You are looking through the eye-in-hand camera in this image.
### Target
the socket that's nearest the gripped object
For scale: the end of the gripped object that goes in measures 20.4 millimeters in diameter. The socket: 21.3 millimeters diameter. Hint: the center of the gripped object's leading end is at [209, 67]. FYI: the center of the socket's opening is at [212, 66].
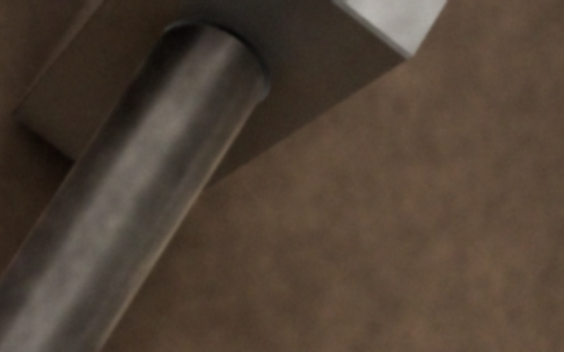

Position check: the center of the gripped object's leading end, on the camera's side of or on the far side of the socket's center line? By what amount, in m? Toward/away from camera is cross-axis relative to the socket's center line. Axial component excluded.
0.0037 m to the camera's side

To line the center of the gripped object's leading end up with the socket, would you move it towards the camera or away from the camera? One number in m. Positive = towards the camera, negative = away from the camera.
-0.0037

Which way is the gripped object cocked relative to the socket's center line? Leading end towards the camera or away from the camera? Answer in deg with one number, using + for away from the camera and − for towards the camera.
1

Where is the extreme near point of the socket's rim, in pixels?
[235, 30]

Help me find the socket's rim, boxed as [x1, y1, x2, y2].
[157, 19, 270, 109]

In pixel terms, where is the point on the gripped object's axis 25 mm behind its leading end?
[134, 182]

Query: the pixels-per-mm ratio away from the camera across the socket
3.7

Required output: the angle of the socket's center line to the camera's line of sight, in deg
55

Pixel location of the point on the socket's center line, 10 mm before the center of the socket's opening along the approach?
[183, 111]

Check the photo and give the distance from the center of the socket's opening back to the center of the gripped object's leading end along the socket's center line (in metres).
0.0032
